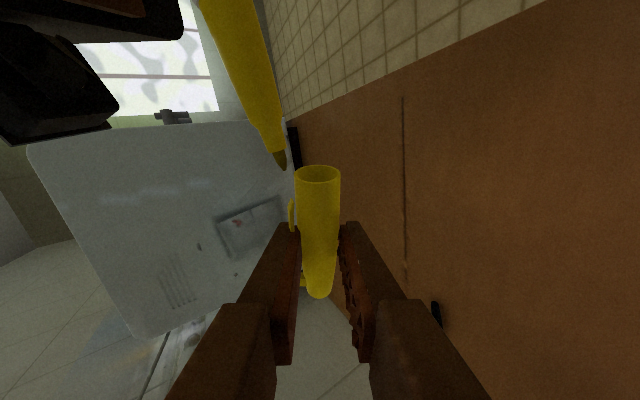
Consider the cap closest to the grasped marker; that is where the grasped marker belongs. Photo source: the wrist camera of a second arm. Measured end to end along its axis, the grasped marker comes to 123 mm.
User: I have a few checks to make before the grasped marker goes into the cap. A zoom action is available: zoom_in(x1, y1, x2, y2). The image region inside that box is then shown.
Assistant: zoom_in(200, 50, 370, 220)
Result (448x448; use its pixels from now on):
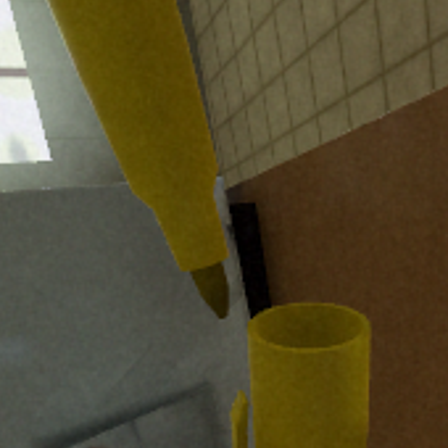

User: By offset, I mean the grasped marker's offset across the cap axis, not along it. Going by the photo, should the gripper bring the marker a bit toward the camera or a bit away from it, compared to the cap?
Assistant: A bit toward the camera, 1.6 mm.

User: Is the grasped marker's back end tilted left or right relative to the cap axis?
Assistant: left

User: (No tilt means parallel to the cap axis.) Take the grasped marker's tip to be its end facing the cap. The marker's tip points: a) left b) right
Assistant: b

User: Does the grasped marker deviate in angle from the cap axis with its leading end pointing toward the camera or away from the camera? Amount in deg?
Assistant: 5° toward

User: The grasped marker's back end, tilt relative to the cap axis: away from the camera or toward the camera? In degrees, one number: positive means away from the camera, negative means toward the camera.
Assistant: 5

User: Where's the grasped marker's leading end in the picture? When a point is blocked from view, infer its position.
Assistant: (223, 316)

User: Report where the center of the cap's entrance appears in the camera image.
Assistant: (308, 324)

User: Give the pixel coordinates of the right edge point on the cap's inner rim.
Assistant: (362, 322)

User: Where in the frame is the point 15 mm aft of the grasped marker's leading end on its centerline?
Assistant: (172, 168)

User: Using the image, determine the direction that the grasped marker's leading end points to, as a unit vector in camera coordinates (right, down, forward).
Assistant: [0.24, 0.86, 0.46]

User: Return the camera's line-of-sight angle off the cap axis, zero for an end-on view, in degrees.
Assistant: 66

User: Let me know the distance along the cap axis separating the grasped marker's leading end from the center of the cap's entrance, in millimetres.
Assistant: 0.7

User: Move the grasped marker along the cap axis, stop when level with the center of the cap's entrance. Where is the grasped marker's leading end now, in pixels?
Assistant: (224, 323)
